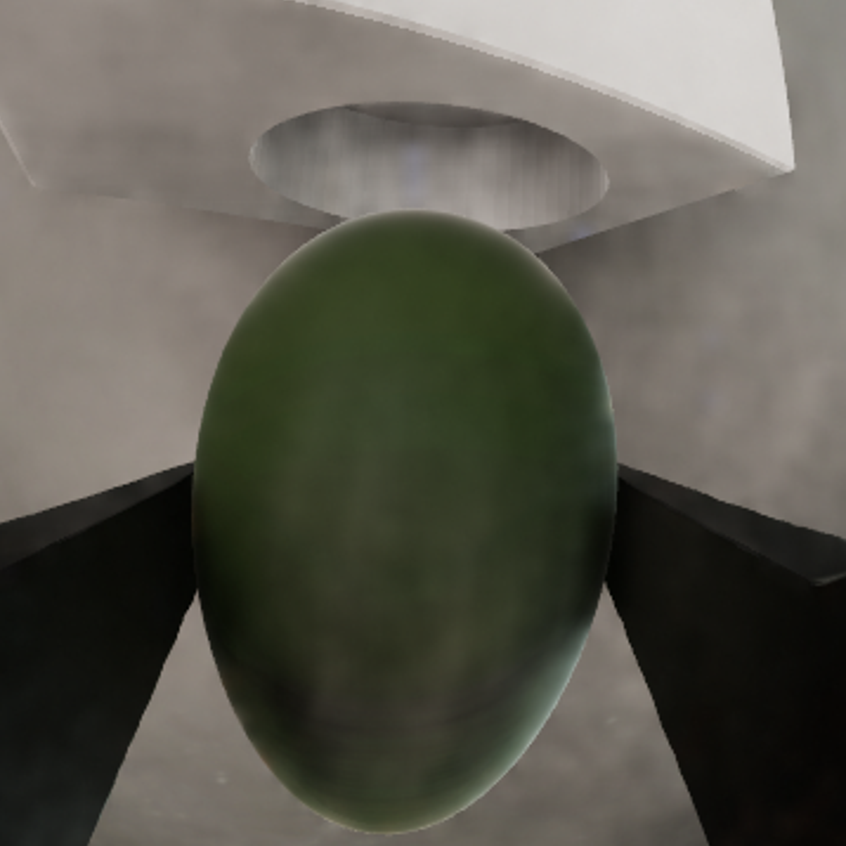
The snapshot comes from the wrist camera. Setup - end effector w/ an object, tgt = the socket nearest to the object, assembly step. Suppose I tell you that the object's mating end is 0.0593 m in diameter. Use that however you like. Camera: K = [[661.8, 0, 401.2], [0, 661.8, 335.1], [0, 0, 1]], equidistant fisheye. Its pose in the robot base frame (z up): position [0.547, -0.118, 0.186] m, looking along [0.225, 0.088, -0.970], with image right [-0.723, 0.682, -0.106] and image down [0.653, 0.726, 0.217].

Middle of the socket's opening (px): (427, 182)
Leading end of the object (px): (427, 218)
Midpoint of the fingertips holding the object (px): (404, 496)
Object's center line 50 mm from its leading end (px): (401, 530)
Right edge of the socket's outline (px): (601, 199)
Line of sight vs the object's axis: 73°

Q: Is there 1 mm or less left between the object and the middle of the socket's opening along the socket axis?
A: No
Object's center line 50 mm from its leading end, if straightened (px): (401, 529)
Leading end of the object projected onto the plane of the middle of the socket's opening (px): (430, 170)

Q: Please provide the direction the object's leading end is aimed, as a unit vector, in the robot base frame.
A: [-0.68, -0.65, -0.35]

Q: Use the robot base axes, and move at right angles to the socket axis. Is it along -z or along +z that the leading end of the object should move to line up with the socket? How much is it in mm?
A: -z, 5 mm

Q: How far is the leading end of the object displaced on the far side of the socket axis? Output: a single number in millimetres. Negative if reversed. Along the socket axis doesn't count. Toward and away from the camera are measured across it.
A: -6

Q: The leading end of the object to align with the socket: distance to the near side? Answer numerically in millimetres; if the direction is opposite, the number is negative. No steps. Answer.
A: -6

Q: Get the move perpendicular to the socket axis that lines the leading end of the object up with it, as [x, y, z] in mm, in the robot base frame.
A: [1.9, 0.7, -5.4]

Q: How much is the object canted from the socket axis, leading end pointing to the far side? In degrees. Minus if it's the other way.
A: +1
